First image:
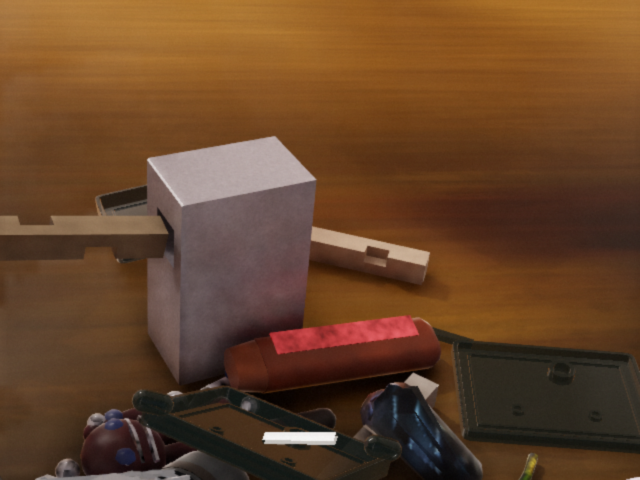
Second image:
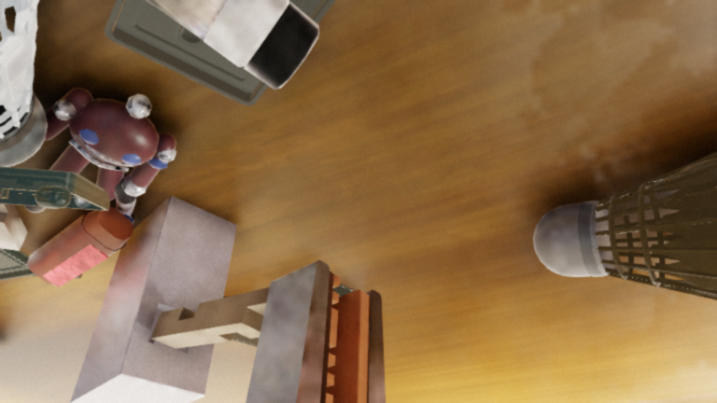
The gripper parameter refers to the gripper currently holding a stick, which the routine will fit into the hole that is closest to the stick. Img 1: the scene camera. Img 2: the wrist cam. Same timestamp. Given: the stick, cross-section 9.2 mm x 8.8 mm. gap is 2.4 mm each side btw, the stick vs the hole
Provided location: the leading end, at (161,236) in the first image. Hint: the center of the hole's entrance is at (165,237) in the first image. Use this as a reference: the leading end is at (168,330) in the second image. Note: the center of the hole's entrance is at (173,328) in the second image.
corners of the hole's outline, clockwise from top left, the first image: (157,206), (174,230), (173,268), (157,243)
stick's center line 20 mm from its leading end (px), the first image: (95,237)
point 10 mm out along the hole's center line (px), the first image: (133,243)
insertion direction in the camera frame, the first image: [0.88, -0.19, 0.43]
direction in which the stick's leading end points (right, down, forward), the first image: [0.89, -0.01, 0.46]
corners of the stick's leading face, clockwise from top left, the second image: (161,312), (185,322), (175,348), (150,338)
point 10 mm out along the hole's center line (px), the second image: (187,319)
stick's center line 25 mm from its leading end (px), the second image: (208,323)
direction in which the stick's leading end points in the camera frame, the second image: [-0.71, 0.24, 0.66]
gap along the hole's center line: 2.1 mm
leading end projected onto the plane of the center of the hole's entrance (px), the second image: (165,332)
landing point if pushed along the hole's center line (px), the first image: (168,235)
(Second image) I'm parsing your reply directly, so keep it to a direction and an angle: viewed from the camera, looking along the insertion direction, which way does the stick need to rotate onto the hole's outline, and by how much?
counterclockwise 4°
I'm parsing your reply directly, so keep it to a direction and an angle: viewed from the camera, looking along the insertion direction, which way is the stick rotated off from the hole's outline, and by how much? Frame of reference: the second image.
clockwise 4°
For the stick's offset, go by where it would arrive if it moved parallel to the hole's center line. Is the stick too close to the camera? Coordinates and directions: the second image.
Yes.
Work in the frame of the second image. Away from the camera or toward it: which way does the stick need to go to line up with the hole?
away
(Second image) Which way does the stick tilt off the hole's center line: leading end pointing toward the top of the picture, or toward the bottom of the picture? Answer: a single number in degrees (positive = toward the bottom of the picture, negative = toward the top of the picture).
-10
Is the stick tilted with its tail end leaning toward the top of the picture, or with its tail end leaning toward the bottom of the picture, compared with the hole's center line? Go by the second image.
down
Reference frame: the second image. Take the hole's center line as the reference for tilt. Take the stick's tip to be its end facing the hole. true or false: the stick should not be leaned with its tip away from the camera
true
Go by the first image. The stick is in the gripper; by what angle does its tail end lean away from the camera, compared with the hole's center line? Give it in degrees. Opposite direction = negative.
-2
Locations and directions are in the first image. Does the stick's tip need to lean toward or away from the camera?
It needs to lean toward the camera.
